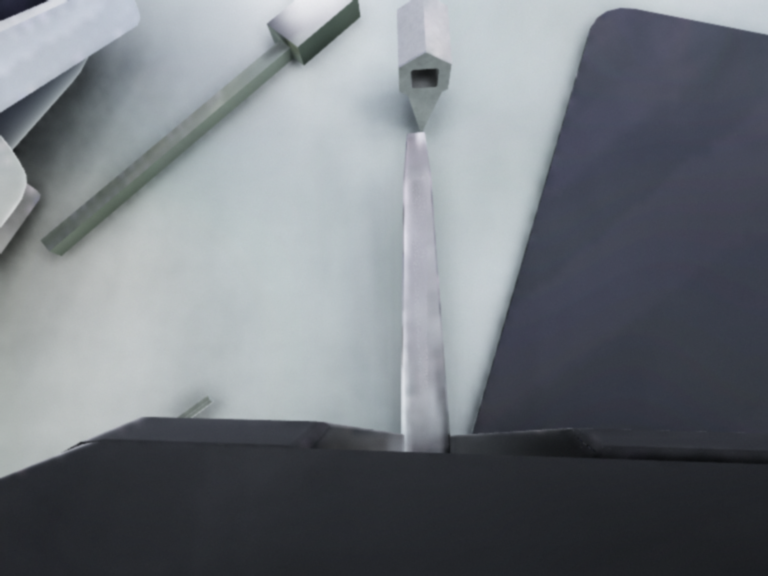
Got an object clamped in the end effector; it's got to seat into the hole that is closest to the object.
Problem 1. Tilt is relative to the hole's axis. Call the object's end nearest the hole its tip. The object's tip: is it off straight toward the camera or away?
Toward, by 3°.
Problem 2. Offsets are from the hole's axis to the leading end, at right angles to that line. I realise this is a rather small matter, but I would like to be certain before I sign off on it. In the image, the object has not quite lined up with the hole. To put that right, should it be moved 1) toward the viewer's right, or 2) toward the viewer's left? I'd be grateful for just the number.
1
